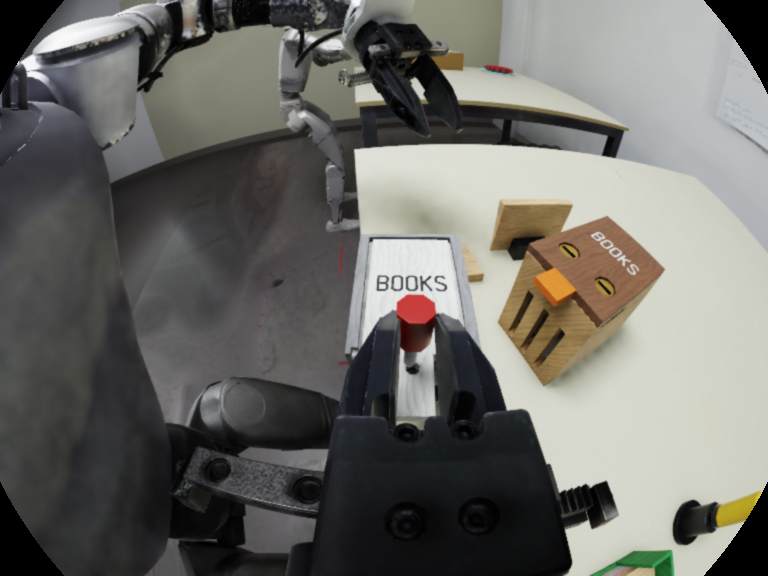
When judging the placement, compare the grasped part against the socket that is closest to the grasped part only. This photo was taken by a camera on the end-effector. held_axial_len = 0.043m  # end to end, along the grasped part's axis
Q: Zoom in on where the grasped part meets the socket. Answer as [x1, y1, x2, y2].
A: [380, 320, 480, 420]
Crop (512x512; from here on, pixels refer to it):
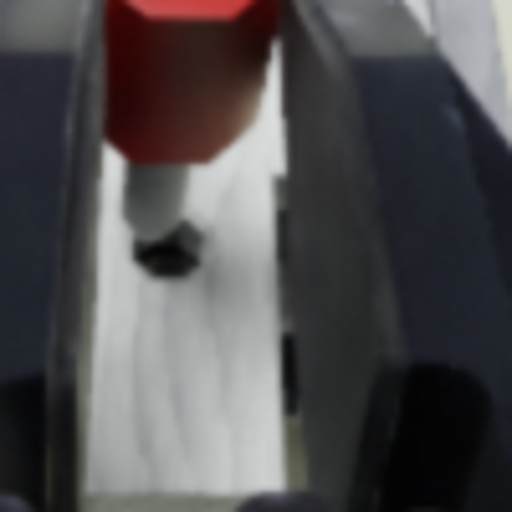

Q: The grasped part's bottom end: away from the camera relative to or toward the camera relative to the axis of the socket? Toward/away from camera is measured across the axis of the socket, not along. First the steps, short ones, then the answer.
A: Bottom at (149, 229), socket at (169, 242)
Gap along the axis ≈ 7.4 mm
Pushed straight in, it lands at (147, 261)
Its miss has a component of 20.9 px toward the camera
Scale that way ≈ 8.8 px/mm
Offset = 20.9 / 8.8 = 2.4 mm
Answer: Toward

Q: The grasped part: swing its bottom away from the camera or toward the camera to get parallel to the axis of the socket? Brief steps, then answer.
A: Bottom at (149, 229)
30 mm back along its center line: (173, 43)
If it were straight, that would be at (161, 64)
The difference has a component of 22.0 px away from the camera
At about 10.34 px/mm, that's 22.0 / 10.34 = 2.1 mm
Its rear end leans asin(2.1 / 30) = 4° that way, so its bottom points toward the camera
Answer: Away

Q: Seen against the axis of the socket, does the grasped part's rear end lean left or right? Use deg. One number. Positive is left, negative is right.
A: -2

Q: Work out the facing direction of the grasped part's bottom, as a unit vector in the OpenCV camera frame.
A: [0.00, 0.71, 0.71]
